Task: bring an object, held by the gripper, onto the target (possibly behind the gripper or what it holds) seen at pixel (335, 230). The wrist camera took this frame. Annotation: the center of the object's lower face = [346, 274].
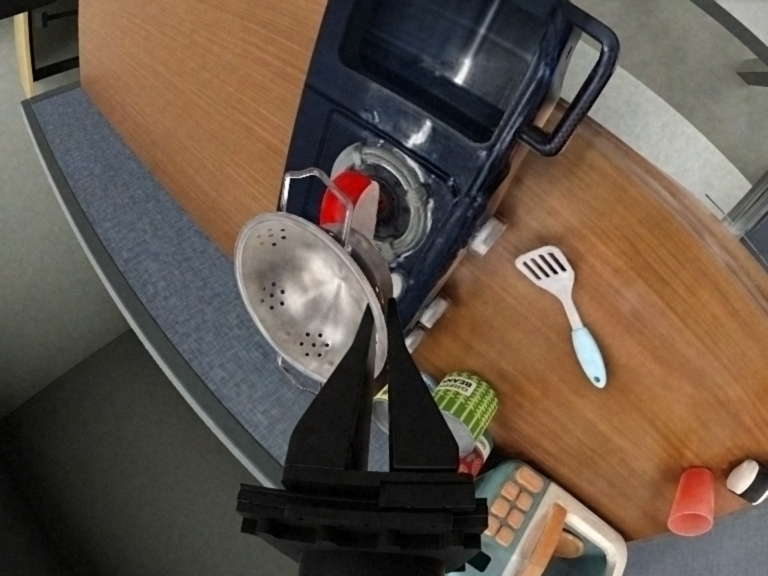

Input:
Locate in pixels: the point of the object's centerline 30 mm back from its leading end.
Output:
[310, 301]
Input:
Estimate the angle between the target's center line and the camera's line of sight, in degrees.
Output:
50 degrees
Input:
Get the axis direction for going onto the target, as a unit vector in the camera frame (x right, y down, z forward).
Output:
[0.58, -0.48, 0.66]
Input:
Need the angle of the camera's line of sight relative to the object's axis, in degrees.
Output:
48 degrees
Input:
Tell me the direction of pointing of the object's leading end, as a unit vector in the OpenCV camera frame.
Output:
[0.53, -0.47, 0.71]
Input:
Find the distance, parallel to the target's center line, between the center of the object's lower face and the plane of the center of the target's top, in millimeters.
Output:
23.6 mm
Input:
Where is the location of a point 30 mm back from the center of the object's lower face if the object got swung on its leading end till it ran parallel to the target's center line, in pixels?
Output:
[308, 301]
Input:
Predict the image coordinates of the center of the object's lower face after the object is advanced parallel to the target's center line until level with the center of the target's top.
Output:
[372, 256]
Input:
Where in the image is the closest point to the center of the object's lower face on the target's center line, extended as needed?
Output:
[308, 245]
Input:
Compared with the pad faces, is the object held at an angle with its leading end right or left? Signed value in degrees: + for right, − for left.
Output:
29
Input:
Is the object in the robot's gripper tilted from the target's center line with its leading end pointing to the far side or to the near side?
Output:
far side
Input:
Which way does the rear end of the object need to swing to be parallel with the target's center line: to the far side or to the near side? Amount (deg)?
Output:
far side, 4 degrees
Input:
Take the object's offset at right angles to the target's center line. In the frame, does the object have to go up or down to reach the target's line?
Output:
It has to go up in the frame.
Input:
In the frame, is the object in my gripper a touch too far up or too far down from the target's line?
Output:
down
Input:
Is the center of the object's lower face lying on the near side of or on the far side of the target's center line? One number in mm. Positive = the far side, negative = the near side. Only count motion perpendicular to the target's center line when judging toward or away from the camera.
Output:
-16.0
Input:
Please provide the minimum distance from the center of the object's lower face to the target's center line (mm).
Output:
29.8 mm
